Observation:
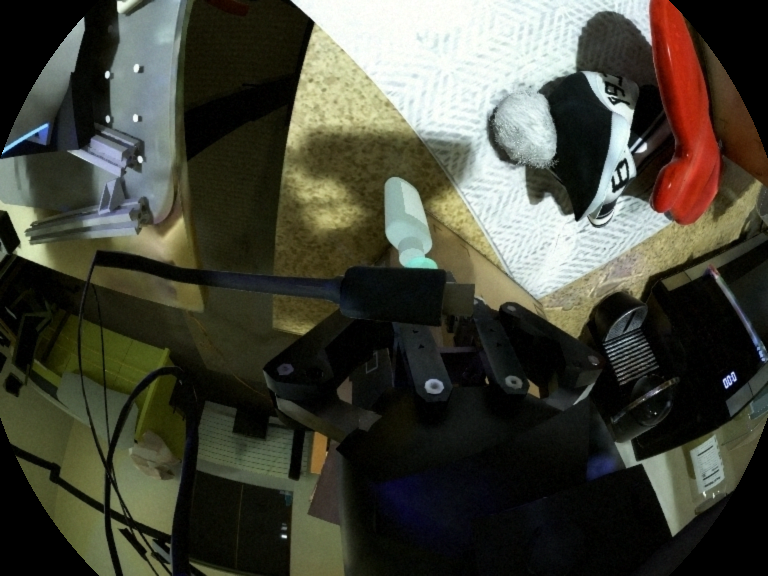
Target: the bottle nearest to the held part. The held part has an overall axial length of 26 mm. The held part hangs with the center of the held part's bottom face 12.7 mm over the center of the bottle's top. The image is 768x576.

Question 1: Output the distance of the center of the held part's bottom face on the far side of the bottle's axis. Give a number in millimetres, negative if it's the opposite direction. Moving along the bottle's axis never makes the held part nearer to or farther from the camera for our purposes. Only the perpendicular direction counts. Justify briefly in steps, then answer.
Leading end at (420, 270), bottle at (412, 258)
Gap along the axis ≈ 12.7 mm
Pushed straight on, it lands at (418, 257)
Its miss has a component of 0.1 px towards the camera
Scale that way ≈ 1.12 px/mm
Offset = 0.1 / 1.12 = 0.1 mm
So: -0.1

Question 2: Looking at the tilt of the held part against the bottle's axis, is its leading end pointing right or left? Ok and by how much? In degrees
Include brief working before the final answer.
Leading end at (420, 270)
10 mm back along its center line: (422, 281)
If it were straight, that would be at (422, 281)
The difference has a component of 0.0 px right
At about 1.61 px/mm, that's 0.0 / 1.61 = 0.0 mm
Its rear end leans asin(0.0 / 10) = 0° that way
So: 0°
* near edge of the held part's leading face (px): (418, 257)
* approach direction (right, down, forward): [-0.01, -0.72, 0.69]
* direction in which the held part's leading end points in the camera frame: [-0.02, -0.73, 0.68]
